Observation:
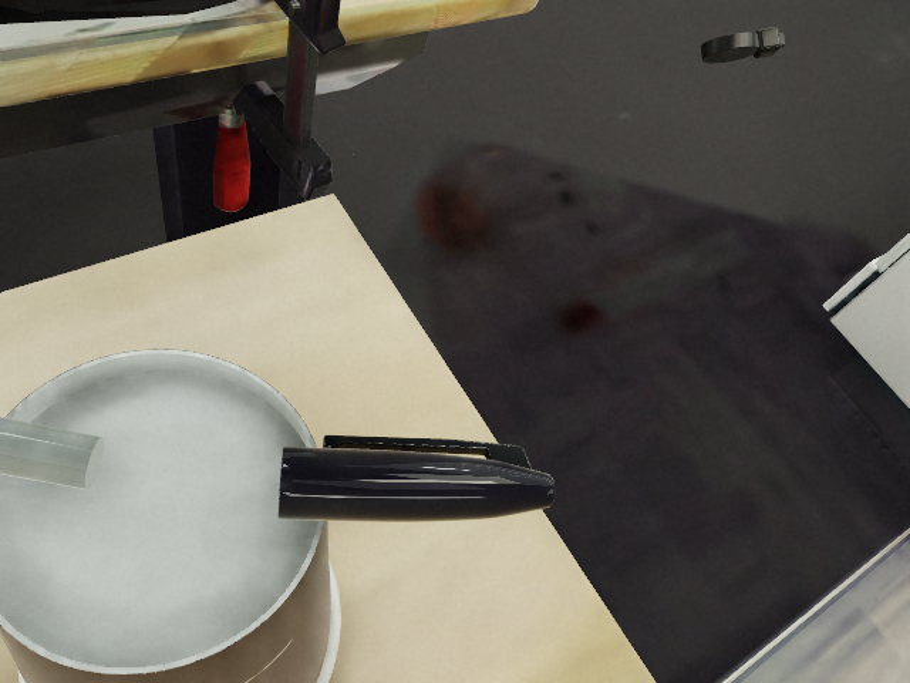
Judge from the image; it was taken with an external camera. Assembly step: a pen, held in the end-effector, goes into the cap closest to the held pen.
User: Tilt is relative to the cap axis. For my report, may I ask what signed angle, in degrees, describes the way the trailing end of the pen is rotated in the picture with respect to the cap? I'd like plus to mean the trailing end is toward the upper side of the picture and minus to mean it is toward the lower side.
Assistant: +9°

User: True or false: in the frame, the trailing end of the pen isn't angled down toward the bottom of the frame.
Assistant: True

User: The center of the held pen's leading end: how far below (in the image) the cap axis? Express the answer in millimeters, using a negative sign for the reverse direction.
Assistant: -2.3

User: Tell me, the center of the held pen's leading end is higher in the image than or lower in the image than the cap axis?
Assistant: Higher

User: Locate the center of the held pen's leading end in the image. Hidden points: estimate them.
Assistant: (94, 463)

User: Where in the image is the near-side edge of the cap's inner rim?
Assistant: (280, 483)

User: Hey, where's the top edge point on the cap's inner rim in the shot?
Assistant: (282, 453)

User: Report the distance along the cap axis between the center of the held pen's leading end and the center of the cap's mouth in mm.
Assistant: 30.6 mm

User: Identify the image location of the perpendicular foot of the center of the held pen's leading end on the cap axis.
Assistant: (96, 477)

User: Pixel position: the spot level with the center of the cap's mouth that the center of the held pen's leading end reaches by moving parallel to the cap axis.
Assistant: (281, 469)
